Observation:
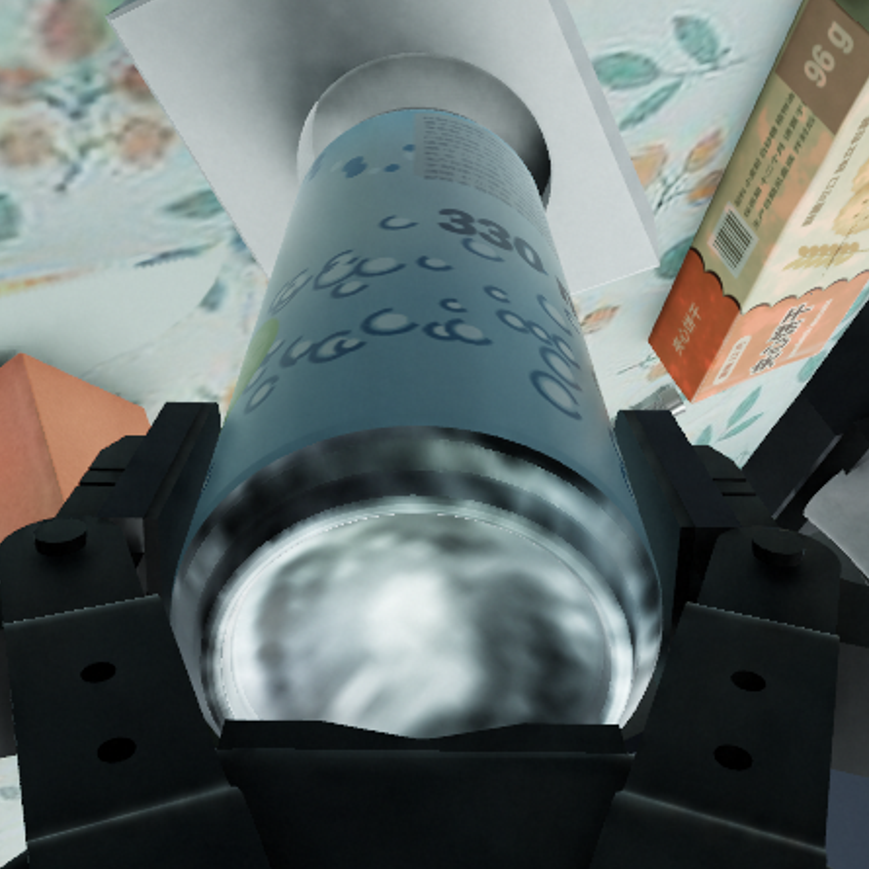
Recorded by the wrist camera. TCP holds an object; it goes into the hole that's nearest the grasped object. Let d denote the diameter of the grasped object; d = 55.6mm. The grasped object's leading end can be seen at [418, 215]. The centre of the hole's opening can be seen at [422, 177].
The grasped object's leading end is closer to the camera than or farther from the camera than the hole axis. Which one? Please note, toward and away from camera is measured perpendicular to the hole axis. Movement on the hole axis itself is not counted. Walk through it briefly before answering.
Leading end at [418, 215], hole at [422, 177]
Gap along the axis ≈ 13.1 mm
Pushed straight in, it lands at [425, 190]
Its miss has a component of 12.1 px farther from the camera
Scale that way ≈ 3.75 px/mm
Offset = 12.1 / 3.75 = 3.2 mm
=> Farther
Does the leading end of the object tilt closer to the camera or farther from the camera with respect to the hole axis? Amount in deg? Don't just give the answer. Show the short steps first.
Leading end at [418, 215]
50 mm back along its center line: [418, 305]
If it were straight, that would be at [383, 334]
The difference has a component of 35.5 px closer to the camera
At about 4.37 px/mm, that's 35.5 / 4.37 = 8.1 mm
Its back end leans asin(8.1 / 50) = 9° that way, so its leading end points farther from the camera
=> 9° farther
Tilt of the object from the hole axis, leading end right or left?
Left
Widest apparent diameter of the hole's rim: 256 px
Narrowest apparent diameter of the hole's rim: 231 px
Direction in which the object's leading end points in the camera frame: [0.00, -0.42, 0.91]
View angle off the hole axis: 26°
